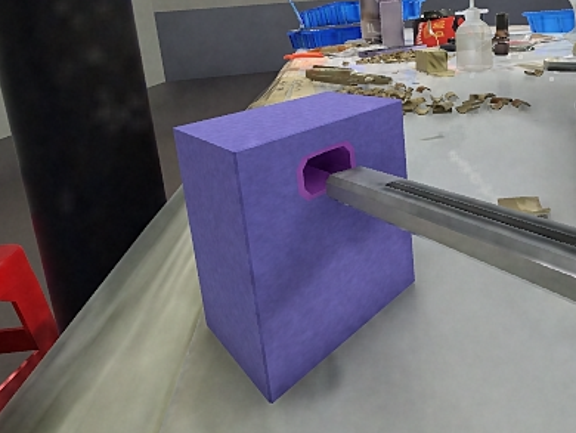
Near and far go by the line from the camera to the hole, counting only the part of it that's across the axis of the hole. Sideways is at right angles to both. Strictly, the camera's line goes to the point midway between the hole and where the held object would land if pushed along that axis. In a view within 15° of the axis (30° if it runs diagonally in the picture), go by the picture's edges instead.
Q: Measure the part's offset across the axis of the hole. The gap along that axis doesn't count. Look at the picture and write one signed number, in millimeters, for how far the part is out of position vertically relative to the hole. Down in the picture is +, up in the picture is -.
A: +1 mm
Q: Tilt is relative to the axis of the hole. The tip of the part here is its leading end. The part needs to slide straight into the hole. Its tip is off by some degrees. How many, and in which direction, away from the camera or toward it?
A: 6 degrees, away from the camera.
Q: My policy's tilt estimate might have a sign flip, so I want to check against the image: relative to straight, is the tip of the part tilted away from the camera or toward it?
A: The tip is tilted away from the camera.
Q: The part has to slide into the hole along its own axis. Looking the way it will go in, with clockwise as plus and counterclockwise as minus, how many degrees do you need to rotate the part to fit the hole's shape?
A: -5°
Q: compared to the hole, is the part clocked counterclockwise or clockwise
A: clockwise
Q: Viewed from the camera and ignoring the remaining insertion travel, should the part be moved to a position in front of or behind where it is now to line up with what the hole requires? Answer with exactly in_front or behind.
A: in_front
